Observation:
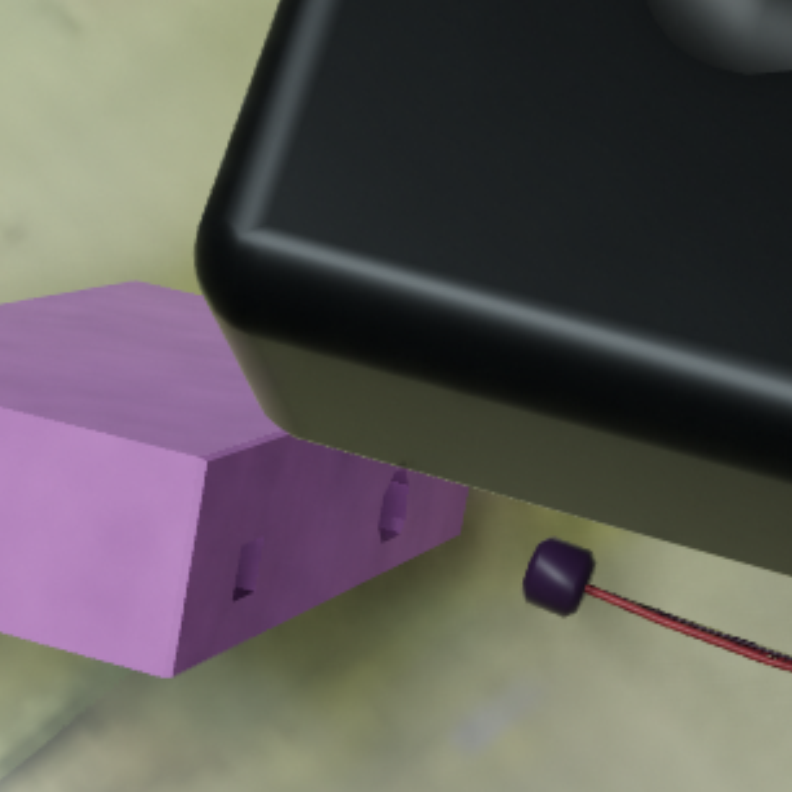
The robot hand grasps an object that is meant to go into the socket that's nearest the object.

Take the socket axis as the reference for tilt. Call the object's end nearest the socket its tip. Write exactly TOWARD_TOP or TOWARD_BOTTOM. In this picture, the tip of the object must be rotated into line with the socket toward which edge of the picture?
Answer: TOWARD_BOTTOM

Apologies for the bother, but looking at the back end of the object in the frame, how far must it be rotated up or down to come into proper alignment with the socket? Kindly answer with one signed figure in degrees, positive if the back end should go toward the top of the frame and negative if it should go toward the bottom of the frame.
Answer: +5.7°

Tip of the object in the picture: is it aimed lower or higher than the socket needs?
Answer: higher

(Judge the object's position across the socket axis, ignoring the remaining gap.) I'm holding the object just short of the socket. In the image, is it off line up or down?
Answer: down

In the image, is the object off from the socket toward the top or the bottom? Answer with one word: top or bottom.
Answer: bottom

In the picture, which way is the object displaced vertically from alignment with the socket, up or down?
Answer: Down

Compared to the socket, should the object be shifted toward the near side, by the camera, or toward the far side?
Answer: Toward the far side, 1 mm.

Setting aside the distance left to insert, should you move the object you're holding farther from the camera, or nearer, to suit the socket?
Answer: Farther

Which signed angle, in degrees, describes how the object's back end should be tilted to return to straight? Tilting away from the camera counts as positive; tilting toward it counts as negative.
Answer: -9.3°

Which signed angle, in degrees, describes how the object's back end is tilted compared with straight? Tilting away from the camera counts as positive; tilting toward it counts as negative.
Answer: +9.3°

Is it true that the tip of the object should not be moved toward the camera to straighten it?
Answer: Yes
